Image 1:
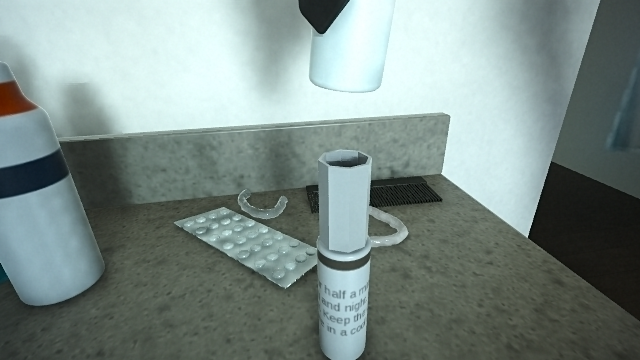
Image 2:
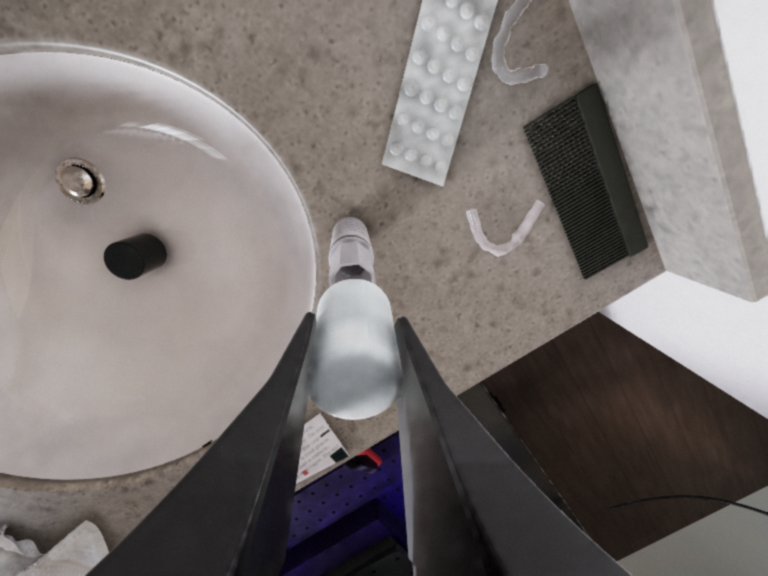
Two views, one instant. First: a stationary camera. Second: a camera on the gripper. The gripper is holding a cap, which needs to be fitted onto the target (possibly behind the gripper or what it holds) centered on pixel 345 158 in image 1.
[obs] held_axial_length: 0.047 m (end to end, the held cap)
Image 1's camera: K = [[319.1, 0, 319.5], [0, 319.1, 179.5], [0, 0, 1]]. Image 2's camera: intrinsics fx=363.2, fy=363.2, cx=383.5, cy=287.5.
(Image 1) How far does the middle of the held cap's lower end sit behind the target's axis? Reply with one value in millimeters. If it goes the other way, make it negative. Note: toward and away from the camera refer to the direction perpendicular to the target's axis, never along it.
0.5
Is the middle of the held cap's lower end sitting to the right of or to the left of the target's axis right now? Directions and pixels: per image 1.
Left
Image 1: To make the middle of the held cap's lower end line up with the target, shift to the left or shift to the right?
Right
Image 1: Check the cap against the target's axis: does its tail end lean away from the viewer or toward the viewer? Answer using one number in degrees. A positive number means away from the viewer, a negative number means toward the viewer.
-3
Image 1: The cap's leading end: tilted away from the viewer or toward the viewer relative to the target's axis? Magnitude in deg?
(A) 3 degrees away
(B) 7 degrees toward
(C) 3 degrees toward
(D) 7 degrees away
A
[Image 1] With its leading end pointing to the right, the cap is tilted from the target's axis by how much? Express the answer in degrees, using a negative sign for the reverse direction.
-6
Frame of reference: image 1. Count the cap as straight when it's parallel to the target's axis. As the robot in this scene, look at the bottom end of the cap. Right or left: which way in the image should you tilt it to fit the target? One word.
right
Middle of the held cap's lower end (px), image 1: (344, 85)
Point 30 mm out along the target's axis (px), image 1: (346, 90)
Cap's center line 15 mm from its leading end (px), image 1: (348, 46)
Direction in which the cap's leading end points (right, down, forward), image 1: [-0.08, 0.88, 0.47]
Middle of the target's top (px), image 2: (352, 284)
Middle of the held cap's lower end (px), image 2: (354, 309)
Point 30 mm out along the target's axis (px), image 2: (353, 309)
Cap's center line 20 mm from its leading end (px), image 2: (354, 336)
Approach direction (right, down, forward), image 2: [-0.10, -0.35, 0.93]
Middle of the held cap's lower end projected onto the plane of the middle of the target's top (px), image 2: (353, 283)
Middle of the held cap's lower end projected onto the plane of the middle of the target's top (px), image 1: (343, 157)
